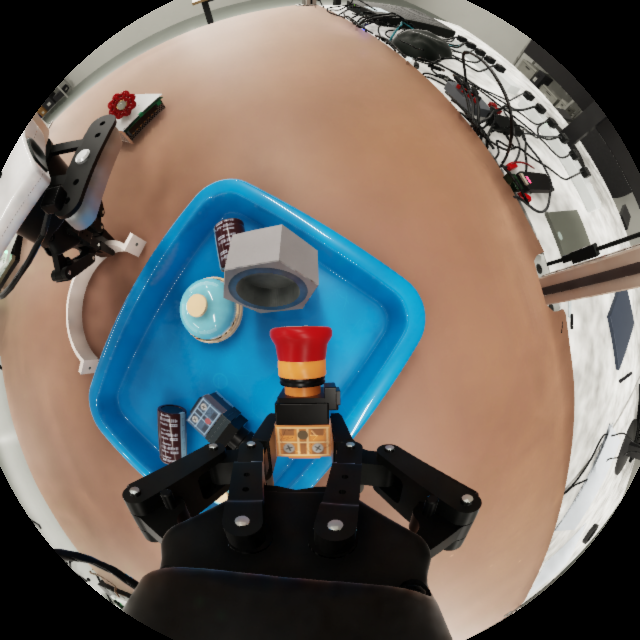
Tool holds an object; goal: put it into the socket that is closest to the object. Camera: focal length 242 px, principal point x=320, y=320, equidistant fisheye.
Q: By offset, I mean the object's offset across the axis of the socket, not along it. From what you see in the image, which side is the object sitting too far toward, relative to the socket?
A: The right
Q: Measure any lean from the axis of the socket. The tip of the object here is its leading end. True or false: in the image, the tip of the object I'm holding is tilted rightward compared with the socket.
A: False
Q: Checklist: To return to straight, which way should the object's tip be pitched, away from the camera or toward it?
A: The tip should be pitched 21.8° away from the camera.
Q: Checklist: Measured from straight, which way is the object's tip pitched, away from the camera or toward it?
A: The tip is pitched 21.8° toward the camera.
